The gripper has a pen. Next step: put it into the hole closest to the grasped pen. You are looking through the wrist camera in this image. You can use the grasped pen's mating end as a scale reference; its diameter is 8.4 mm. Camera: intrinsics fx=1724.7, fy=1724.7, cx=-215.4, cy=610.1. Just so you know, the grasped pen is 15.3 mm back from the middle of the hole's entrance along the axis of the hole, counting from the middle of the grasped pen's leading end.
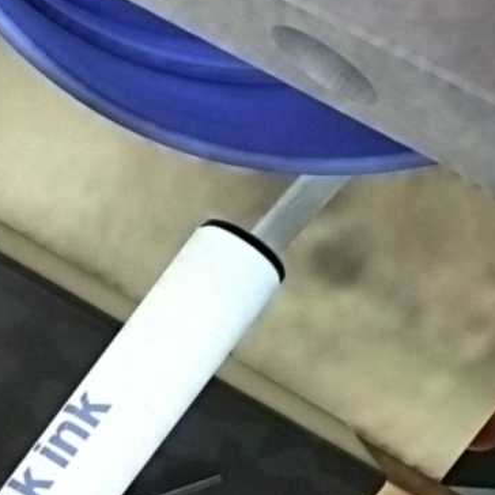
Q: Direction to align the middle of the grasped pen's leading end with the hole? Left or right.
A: Left
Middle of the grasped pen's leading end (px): [247, 245]
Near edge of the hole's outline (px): [334, 50]
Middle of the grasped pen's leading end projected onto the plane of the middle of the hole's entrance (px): [363, 92]
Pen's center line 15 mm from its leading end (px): [139, 389]
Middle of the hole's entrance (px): [324, 65]
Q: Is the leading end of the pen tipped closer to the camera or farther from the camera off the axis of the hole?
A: Farther
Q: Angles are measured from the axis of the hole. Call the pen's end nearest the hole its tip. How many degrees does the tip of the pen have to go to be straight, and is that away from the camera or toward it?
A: 6°, toward the camera
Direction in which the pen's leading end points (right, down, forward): [0.60, -0.80, -0.05]
